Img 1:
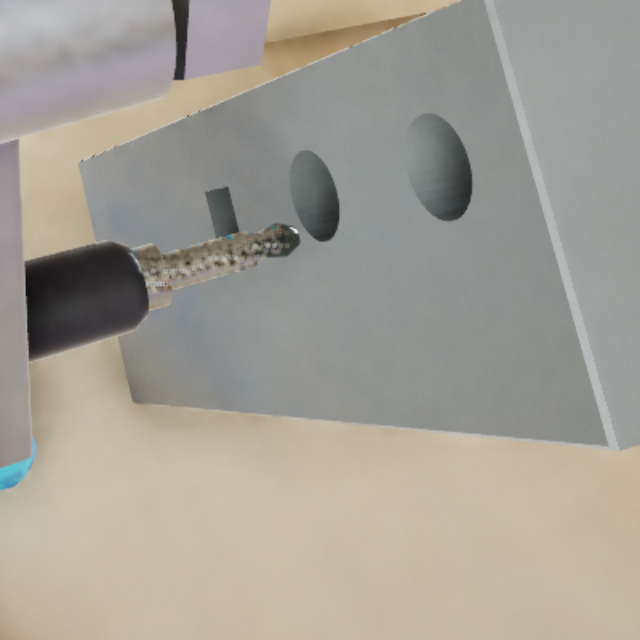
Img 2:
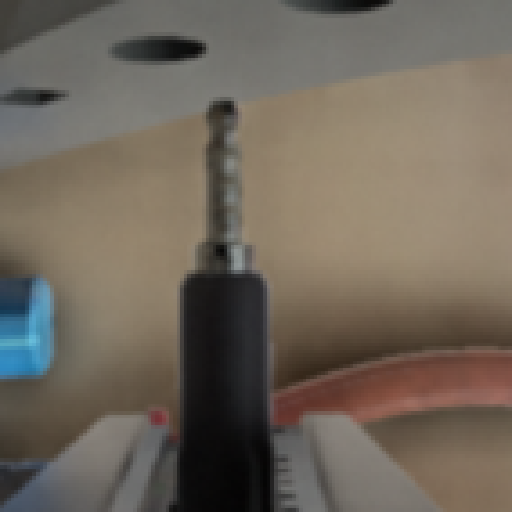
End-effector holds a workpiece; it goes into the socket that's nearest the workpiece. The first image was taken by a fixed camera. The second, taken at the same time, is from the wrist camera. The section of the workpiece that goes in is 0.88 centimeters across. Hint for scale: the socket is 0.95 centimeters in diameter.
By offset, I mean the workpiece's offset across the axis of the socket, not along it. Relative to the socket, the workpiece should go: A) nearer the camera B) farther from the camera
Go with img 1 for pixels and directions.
B
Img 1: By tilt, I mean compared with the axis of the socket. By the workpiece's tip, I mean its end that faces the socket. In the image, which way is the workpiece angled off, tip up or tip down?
Tip up
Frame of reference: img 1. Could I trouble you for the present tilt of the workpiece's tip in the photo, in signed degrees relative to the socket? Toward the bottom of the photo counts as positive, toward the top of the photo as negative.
-3°
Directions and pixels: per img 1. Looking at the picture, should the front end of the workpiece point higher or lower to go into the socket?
lower
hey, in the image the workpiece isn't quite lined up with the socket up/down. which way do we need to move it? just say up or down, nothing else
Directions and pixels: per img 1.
up
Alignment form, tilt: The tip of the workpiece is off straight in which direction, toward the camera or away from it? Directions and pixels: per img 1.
The tip is off straight by 3° toward the camera.
